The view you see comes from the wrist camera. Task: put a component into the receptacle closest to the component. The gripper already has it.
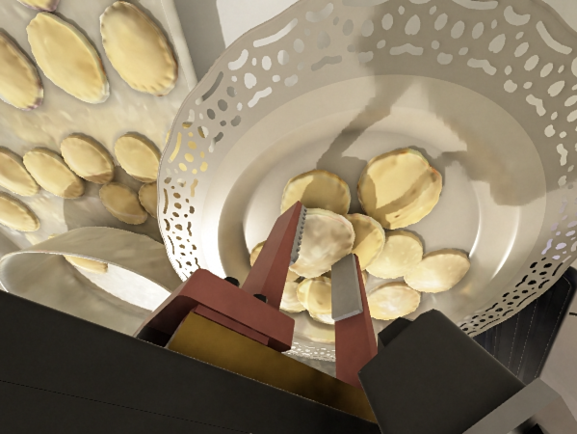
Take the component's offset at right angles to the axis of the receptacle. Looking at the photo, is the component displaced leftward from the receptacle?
Yes
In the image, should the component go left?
No
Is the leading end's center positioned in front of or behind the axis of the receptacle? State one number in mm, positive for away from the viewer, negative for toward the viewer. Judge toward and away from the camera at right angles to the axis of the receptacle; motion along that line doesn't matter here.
-33
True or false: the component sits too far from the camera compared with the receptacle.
False
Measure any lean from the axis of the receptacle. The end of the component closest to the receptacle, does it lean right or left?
It leans left.
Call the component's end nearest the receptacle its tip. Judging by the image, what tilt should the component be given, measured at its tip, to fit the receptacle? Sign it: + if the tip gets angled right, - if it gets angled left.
5°
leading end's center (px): (313, 245)
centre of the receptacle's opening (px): (355, 269)
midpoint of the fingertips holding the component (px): (319, 239)
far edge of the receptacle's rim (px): (358, 339)
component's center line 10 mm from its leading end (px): (314, 255)
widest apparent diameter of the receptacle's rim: 304 px
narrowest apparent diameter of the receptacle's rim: 228 px
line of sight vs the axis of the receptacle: 46°
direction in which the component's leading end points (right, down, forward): [-0.03, -0.53, 0.85]
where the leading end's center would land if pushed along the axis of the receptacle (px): (313, 240)
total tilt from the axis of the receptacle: 5°
